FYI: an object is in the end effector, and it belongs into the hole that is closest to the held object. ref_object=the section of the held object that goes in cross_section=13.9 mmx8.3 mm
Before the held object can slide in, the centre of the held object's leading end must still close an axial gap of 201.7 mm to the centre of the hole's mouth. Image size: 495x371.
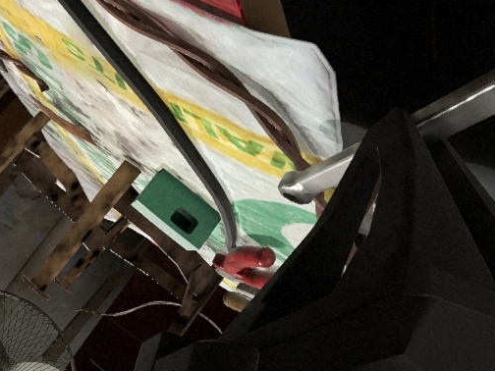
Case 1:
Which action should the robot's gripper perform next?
Tilt the object's rear end 4° left and 6° toward the bottom of the picture, pivoting on its leading end. Roll it 6° clockwise, as seen from its rear end. Then push it straight in.
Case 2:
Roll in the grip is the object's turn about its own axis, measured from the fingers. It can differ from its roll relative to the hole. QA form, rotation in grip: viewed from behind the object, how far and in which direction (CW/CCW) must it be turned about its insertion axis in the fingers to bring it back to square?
5° CCW
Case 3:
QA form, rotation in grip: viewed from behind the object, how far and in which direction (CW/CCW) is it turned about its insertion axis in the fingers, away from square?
5° CW
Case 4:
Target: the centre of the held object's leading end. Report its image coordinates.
(288, 191)
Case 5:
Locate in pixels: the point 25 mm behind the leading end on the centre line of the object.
(321, 177)
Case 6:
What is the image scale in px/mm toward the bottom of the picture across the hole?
1.3
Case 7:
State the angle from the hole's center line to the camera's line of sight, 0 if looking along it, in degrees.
12
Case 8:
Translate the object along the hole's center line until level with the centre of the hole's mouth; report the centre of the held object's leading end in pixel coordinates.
(183, 221)
